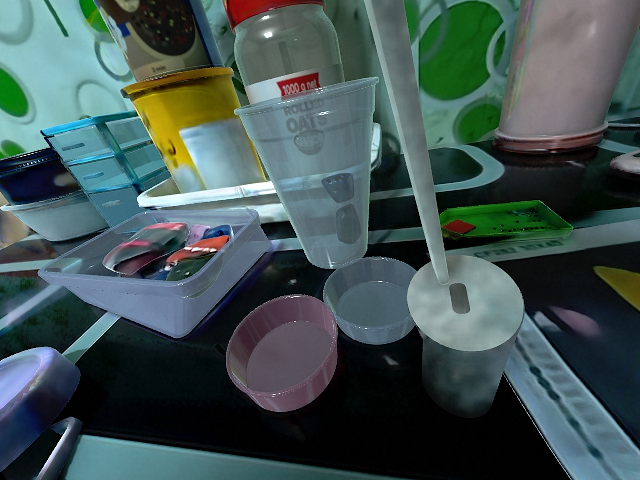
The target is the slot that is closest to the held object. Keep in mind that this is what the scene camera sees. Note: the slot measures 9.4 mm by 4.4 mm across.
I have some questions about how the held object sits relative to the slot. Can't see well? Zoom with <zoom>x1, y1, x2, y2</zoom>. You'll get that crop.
<zoom>350, 190, 510, 350</zoom>
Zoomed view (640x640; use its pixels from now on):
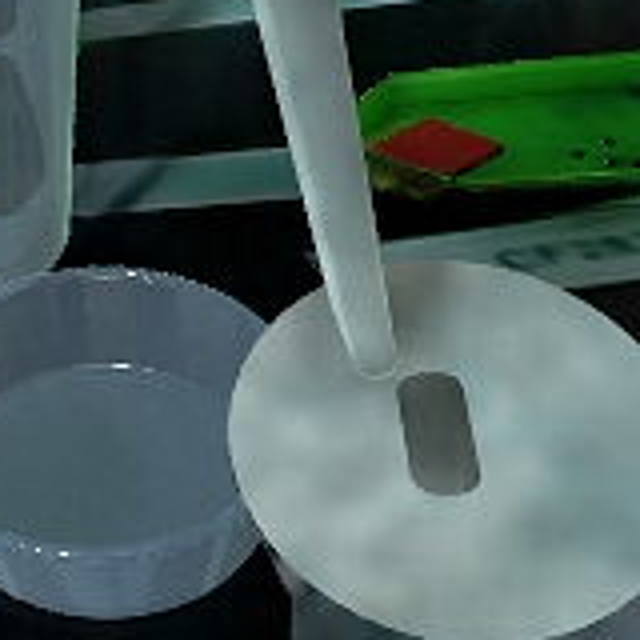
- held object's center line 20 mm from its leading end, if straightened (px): (333,190)
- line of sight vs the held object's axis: 25°
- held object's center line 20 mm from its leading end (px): (335,202)
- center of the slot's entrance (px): (437,431)

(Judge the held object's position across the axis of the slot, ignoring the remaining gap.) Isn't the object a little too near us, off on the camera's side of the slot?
No

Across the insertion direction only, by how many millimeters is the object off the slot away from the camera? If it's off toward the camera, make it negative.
+8.2 mm

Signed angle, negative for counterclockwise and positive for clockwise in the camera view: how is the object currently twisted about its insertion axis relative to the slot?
-12°

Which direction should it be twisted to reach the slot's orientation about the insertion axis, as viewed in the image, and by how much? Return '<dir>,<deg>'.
clockwise,12
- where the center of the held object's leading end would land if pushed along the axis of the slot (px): (364,336)
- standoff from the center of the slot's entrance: 0.4 mm
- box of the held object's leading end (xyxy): [332, 289, 397, 380]
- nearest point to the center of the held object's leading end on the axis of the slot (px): (437,429)
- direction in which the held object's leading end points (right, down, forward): [0.45, 0.52, 0.73]

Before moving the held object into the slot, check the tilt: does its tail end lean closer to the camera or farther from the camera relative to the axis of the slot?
closer

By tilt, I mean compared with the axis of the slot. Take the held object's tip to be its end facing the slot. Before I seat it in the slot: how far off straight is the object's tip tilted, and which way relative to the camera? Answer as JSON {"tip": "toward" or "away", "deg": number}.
{"tip": "away", "deg": 3}
